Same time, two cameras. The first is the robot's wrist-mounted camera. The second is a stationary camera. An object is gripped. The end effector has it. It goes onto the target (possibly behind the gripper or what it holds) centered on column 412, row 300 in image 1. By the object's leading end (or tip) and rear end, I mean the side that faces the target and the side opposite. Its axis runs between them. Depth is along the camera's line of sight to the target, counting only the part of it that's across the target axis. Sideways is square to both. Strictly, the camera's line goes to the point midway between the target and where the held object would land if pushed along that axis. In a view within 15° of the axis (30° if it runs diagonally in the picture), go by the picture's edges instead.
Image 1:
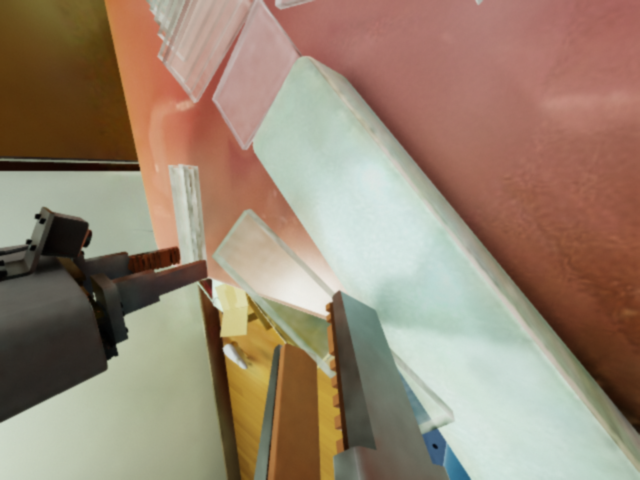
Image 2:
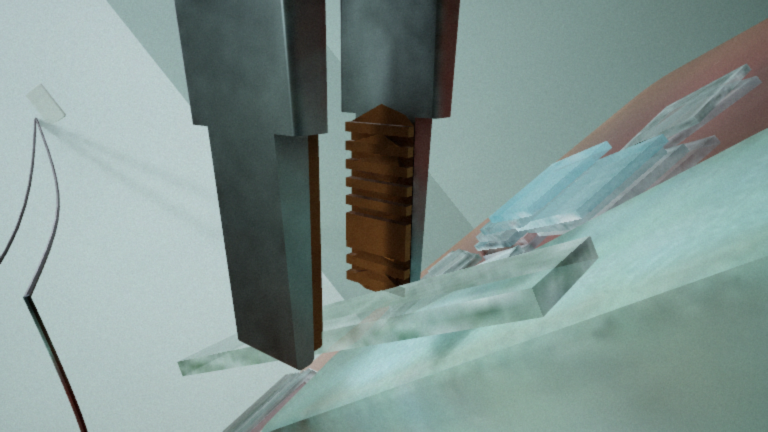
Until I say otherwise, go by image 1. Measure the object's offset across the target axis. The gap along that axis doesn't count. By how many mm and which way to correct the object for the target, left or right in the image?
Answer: 14.8 mm right
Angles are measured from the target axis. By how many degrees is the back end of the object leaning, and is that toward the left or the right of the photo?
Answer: 15°, toward the right.
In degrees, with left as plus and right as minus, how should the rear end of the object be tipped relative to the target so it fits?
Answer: +15°
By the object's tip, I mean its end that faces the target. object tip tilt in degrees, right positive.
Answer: -15
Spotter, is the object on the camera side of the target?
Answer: No
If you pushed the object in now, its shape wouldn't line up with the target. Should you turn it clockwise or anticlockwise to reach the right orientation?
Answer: Turn it clockwise.
